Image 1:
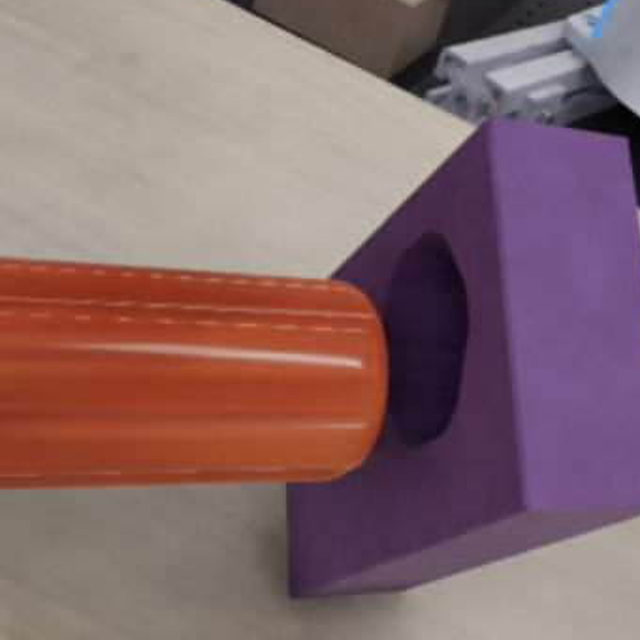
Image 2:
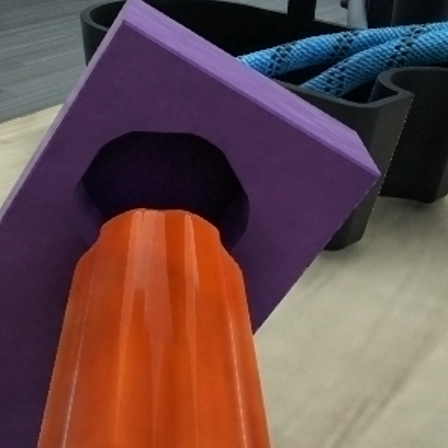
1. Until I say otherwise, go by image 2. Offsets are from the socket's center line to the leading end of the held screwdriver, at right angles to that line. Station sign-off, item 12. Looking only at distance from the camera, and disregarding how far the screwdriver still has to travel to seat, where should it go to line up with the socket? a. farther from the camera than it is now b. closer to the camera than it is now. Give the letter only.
b
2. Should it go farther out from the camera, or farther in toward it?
Farther in toward the camera, 8.6 mm.
